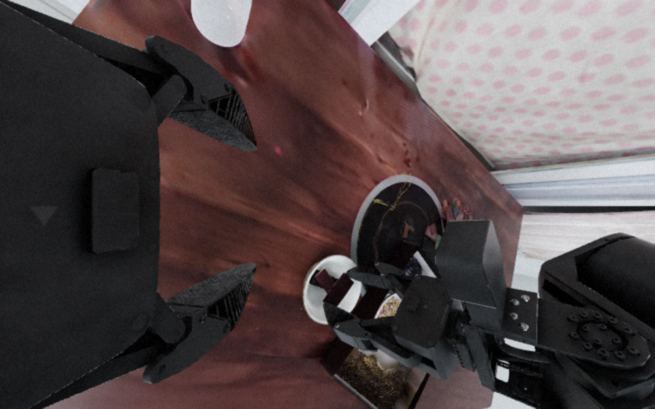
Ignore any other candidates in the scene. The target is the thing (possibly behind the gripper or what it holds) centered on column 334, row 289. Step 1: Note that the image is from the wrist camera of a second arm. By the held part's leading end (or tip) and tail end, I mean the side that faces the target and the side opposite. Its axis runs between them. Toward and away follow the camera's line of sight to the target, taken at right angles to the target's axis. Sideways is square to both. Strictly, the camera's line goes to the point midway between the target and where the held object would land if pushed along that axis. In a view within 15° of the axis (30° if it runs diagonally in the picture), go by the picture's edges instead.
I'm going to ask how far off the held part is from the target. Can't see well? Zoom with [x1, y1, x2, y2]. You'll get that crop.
[260, 230, 390, 360]
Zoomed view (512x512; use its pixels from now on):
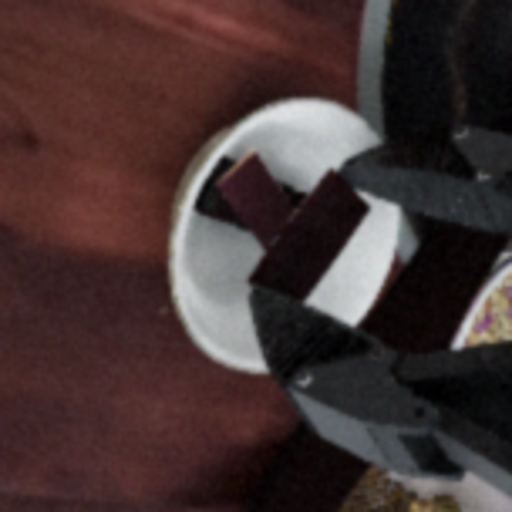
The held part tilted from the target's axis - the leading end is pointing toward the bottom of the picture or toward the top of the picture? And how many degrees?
Down, 18 degrees
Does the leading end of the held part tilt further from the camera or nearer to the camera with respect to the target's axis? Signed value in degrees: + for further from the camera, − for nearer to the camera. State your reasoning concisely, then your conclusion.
Leading end at (309, 242)
10 mm back along its center line: (319, 239)
If it were straight, that would be at (323, 251)
The difference has a component of 7.1 px nearer to the camera
At about 2.03 px/mm, that's 7.1 / 2.03 = 3.5 mm
Its tail end leans asin(3.5 / 10) = 20° that way, so its leading end points further from the camera
So: 20
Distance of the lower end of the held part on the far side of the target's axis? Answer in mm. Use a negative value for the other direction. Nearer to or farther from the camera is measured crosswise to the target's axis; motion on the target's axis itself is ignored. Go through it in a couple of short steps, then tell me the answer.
Leading end at (309, 242), target at (293, 234)
Gap along the axis ≈ 10.5 mm
Pushed straight in, it lands at (295, 234)
Its miss has a component of 1.6 px further from the camera
Scale that way ≈ 1.96 px/mm
Offset = 1.6 / 1.96 = 0.8 mm
So: 0.8
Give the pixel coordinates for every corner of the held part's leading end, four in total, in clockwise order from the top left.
(329, 167), (370, 208), (287, 326), (242, 280)
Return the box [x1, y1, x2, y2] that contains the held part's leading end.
[242, 167, 370, 326]
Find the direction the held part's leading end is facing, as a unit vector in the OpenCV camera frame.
[-0.36, 0.45, 0.82]
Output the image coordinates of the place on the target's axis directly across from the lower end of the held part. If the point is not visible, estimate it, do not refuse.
(307, 242)
